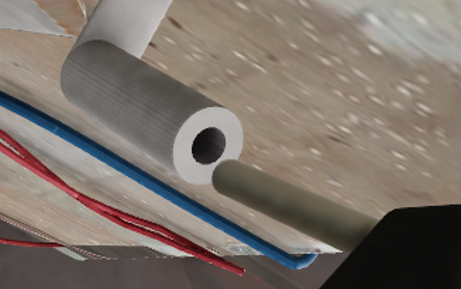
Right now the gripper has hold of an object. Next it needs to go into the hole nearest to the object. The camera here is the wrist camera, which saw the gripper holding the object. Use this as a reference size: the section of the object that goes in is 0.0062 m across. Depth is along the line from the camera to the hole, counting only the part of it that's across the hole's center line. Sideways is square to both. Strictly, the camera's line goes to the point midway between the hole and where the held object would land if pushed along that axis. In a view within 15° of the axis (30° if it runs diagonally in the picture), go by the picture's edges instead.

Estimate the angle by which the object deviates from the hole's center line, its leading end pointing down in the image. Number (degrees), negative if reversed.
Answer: 4

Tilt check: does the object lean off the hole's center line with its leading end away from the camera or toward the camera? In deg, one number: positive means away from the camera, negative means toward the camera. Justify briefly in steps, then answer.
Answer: If it were straight, the object would be seen about 40° from end-on
It's seen about 31° from end-on
Its tail end leans 40 - 31 = 9° toward the camera, so its leading end points away from the camera
Answer: 9

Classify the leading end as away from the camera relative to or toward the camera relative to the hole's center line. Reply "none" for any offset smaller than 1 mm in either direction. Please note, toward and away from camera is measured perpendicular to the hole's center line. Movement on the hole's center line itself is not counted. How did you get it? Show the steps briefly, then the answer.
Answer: Leading end at (228, 177), hole at (208, 146)
Gap along the axis ≈ 19.2 mm
Pushed straight in, it lands at (167, 138)
Its miss has a component of 38.8 px toward the camera
Scale that way ≈ 4.52 px/mm
Offset = 38.8 / 4.52 = 8.6 mm
Answer: Toward
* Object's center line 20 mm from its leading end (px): (291, 205)
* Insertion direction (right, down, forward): [-0.65, -0.39, 0.65]
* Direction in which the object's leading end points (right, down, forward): [-0.59, -0.26, 0.77]
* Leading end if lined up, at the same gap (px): (270, 183)
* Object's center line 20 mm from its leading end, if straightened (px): (301, 223)
